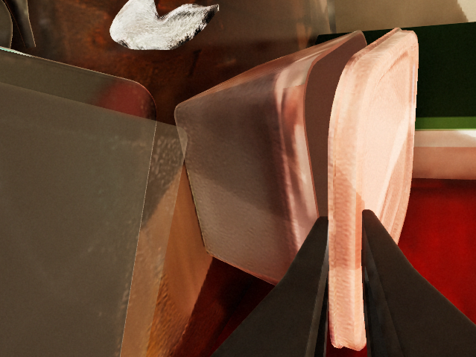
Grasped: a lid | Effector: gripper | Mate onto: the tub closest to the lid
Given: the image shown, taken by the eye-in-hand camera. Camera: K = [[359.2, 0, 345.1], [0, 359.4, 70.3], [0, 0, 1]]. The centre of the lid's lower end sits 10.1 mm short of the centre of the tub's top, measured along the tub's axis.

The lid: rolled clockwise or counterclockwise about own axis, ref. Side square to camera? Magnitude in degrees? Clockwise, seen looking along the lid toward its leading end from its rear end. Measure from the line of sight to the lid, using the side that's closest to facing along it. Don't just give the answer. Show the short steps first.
Across its leading end, its midline runs from [372, 262] to [378, 38]
Square to the camera, that would run from [356, 294] to [392, 44]
So it's rolled about 29° counterclockwise
Answer: Counterclockwise, 29°
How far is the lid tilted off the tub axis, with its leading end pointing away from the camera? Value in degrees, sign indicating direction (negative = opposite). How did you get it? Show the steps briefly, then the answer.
If it were straight, the lid would be seen about 78° from end-on
It's seen about 78° from end-on
Its rear end leans 78 - 78 = 0°
Answer: 0
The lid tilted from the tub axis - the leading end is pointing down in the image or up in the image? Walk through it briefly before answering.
Leading end at [375, 159]
10 mm back along its center line: [398, 163]
If it were straight, that would be at [398, 160]
The difference has a component of 3.5 px down in the image
At about 2.45 px/mm, that's 3.5 / 2.45 = 1.4 mm
Its rear end leans asin(1.4 / 10) = 8° that way, so its leading end points up in the image
Answer: Up
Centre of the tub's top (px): [354, 148]
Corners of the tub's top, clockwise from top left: [294, 69], [365, 24], [382, 184], [336, 344]
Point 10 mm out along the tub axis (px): [376, 148]
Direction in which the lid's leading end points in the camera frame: [-0.94, -0.09, 0.32]
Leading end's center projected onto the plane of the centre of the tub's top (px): [352, 159]
